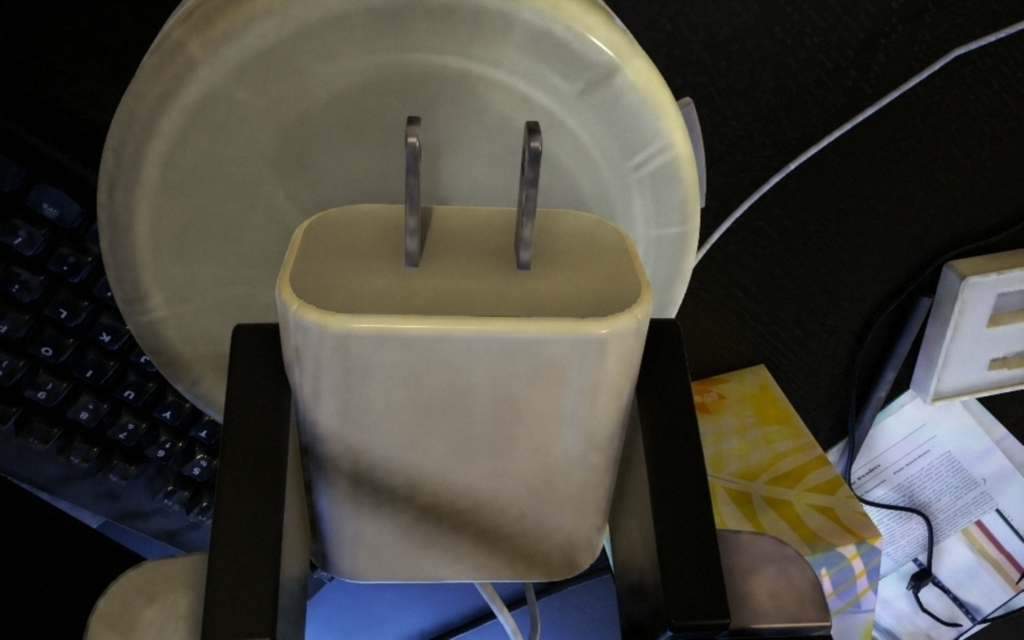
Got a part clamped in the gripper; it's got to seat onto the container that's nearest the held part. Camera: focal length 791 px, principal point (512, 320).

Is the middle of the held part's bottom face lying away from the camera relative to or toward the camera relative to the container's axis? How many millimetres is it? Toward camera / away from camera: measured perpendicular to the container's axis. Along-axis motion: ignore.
toward, 5.1 mm

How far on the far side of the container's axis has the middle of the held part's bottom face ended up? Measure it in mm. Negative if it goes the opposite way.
-5.1

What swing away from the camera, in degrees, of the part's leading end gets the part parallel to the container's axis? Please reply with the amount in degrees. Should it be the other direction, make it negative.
-1

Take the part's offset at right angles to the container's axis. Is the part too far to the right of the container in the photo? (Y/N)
Y

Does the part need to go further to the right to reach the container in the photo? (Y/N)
N

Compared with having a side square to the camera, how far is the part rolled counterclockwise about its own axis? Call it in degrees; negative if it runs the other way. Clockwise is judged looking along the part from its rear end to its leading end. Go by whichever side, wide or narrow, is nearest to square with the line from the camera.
-3

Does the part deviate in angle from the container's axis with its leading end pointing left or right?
right

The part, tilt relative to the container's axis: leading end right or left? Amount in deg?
right, 5°

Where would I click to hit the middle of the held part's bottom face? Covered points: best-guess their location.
(461, 333)

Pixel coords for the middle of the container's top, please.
(419, 269)

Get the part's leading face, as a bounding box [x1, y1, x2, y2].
[337, 197, 594, 442]

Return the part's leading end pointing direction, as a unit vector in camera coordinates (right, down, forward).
[-0.06, -0.56, 0.82]

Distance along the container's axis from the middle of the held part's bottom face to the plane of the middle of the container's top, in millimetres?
28.1 mm

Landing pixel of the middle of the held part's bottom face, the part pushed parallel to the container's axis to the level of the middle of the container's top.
(445, 240)
